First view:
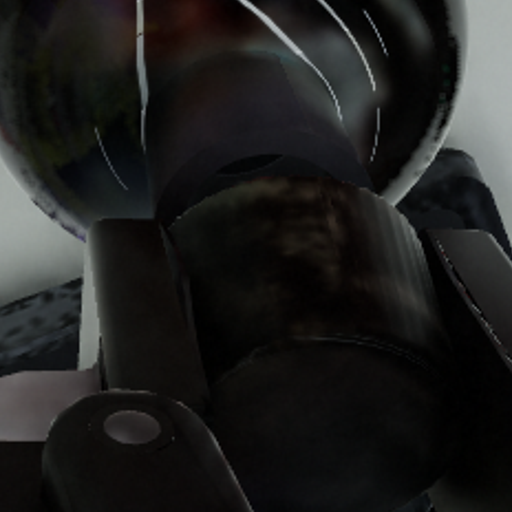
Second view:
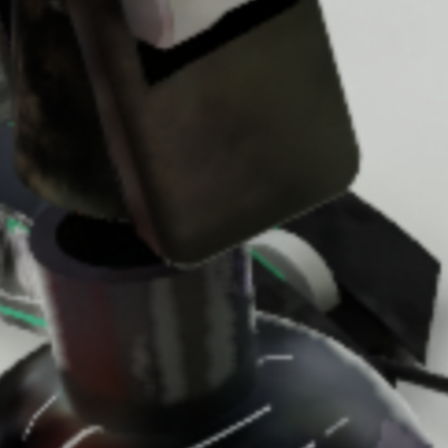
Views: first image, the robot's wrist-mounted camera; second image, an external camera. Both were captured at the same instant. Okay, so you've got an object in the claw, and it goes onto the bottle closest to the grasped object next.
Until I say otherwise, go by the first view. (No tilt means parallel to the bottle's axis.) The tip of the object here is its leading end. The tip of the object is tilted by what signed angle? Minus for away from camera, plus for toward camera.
+9°

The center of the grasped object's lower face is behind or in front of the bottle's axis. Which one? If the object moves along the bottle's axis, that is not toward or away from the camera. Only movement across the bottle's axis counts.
Behind

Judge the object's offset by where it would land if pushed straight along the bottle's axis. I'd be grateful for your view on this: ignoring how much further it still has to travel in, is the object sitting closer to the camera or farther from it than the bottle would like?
farther

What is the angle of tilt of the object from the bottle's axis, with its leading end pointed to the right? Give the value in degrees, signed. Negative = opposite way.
2

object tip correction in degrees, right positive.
-2
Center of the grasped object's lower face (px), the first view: (282, 278)
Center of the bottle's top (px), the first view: (266, 226)
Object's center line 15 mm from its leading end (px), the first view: (306, 396)
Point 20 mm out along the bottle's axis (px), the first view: (299, 351)
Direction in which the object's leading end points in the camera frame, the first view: [-0.01, -0.59, 0.80]
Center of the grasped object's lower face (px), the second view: (147, 166)
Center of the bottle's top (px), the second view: (137, 225)
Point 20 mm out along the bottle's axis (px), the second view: (110, 44)
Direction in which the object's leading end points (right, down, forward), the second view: [-0.04, 0.92, 0.40]
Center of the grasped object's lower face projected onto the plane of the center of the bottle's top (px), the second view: (154, 214)
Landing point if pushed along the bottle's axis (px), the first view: (273, 246)
